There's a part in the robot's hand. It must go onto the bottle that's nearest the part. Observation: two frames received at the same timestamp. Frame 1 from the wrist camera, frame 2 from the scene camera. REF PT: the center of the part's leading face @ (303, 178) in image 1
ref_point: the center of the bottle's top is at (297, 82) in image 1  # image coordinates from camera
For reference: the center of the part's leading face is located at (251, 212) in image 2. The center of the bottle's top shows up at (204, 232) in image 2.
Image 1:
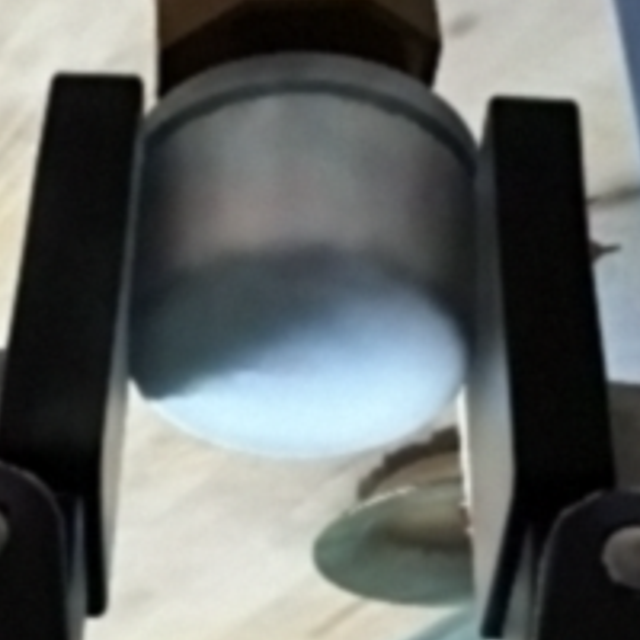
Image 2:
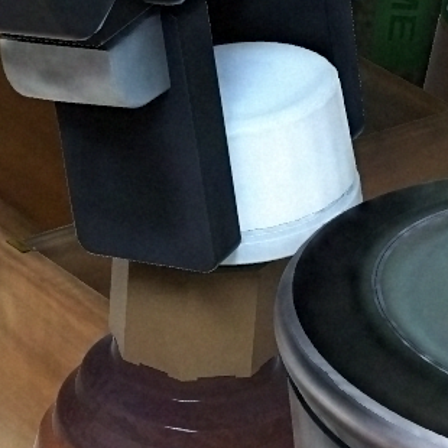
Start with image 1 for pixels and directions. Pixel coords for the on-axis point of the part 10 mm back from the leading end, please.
(301, 270)

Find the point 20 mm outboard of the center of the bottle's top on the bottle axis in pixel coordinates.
(317, 294)

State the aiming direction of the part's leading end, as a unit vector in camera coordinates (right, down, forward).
[0.02, -0.75, 0.66]

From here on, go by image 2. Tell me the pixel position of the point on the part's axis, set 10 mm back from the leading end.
(242, 145)

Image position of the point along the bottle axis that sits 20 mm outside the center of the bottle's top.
(214, 99)

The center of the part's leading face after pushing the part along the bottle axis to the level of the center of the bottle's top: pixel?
(248, 245)

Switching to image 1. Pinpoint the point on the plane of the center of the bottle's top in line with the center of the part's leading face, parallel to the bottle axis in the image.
(298, 127)

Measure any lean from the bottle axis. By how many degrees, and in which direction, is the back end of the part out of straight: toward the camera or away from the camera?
10°, toward the camera

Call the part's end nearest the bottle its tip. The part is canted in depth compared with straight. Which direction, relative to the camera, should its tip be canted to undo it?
Toward the camera

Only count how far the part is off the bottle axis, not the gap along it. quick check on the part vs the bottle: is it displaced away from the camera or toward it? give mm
away from the camera, 6.7 mm

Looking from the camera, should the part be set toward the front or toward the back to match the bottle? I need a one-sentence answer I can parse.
It should be set toward the front.

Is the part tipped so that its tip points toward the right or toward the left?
Its tip points toward the right.

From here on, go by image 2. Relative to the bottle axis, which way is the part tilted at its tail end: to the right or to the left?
Left
